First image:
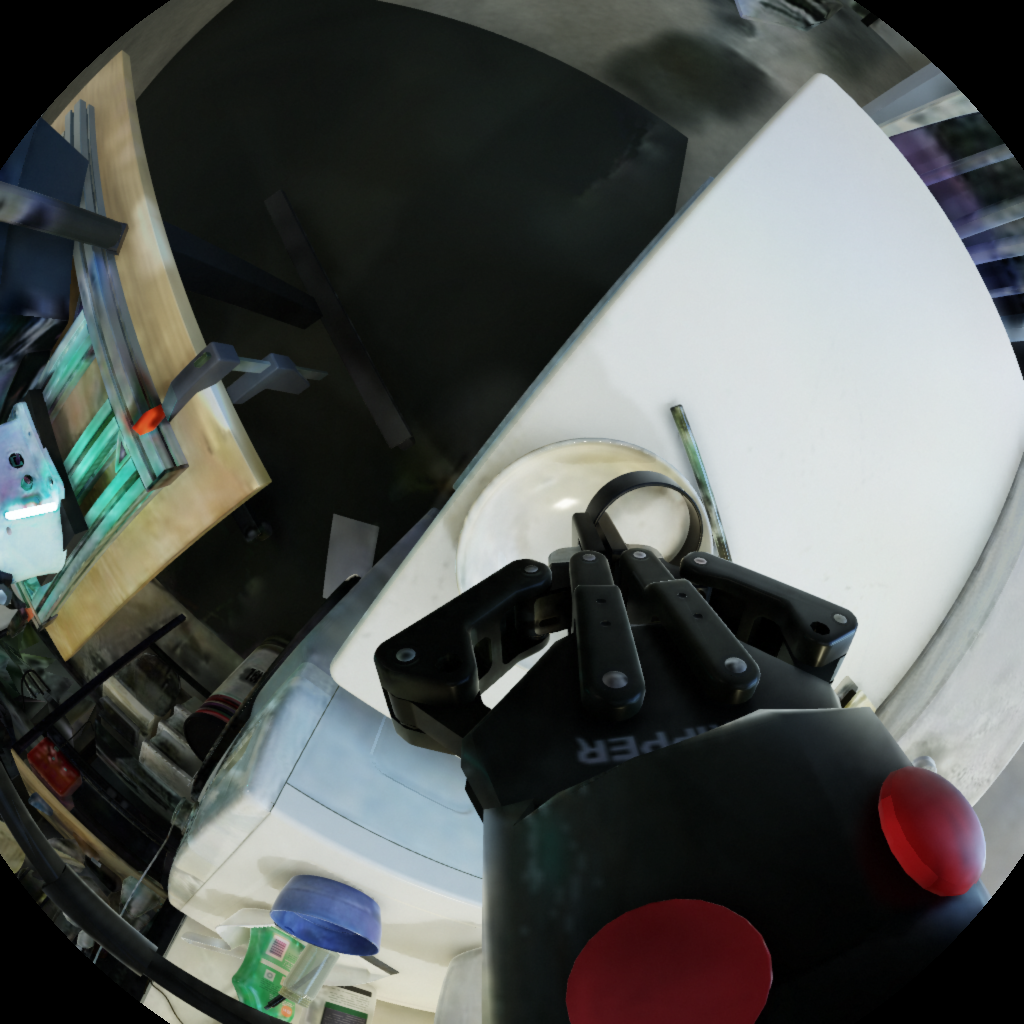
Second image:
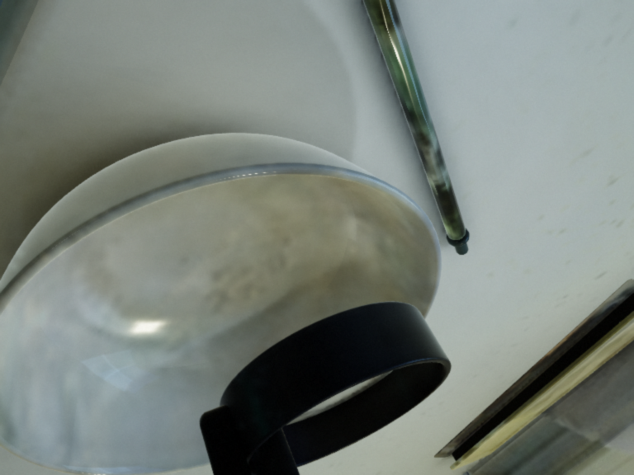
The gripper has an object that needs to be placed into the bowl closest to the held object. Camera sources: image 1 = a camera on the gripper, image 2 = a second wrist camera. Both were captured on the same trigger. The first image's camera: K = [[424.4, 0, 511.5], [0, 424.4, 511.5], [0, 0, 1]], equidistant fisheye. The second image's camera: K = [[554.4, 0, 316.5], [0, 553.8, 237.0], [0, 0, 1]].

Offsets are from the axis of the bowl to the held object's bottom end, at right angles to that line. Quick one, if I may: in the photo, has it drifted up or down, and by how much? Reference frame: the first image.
Up, 35.2 mm

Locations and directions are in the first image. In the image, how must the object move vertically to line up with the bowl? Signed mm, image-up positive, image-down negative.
-35.2 mm

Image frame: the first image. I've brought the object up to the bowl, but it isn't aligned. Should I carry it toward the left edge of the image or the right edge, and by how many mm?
The left edge, 13.5 mm

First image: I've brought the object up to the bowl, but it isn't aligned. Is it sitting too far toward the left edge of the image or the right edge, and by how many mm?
The right edge, 13.5 mm

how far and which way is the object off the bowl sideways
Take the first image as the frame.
13.5 mm right

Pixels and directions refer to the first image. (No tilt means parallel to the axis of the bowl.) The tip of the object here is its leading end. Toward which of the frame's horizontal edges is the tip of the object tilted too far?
Toward the top edge

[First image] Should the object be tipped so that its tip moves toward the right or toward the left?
Its tip should move toward the right.

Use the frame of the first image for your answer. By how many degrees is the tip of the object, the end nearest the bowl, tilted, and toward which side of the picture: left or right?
2° to the left
